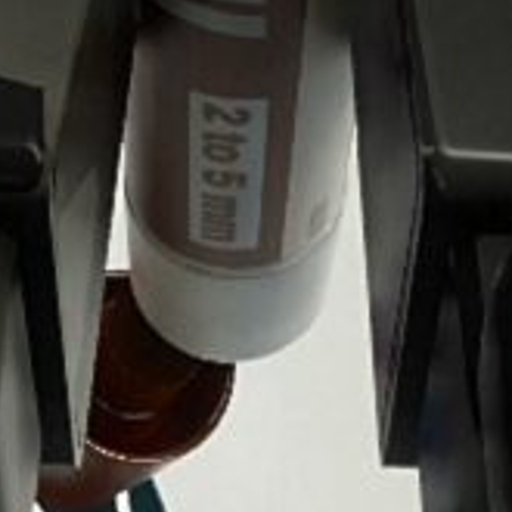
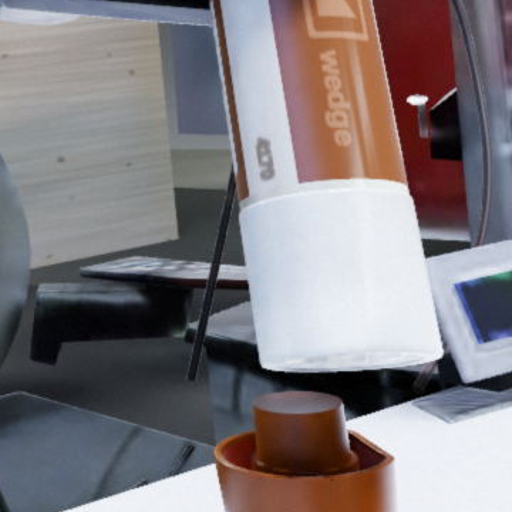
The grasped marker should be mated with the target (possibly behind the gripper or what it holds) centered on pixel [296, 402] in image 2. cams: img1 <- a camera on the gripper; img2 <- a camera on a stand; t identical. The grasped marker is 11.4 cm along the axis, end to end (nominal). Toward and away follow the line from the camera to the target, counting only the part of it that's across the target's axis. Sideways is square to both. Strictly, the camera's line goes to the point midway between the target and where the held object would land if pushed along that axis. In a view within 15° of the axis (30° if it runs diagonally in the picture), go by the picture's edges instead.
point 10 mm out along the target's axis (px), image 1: [194, 287]
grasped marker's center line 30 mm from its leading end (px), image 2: [303, 88]
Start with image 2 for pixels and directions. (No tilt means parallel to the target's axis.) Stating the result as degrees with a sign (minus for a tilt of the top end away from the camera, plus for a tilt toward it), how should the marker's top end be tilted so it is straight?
+19°
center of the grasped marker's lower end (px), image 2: [350, 362]
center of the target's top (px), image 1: [156, 332]
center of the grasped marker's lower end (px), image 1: [231, 262]
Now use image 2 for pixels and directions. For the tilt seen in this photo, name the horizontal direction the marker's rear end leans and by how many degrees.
Left, 2°
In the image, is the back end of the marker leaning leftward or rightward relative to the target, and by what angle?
Leftward, 2°
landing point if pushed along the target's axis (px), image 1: [212, 285]
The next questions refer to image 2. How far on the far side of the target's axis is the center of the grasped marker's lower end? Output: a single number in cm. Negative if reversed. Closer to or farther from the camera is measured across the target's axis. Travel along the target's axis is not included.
-0.4
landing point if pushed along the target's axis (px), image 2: [356, 412]
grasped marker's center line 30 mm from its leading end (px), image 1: [240, 76]
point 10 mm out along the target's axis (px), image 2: [285, 309]
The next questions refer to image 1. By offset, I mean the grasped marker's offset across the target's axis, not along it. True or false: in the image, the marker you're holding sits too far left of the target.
False
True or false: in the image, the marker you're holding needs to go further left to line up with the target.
True
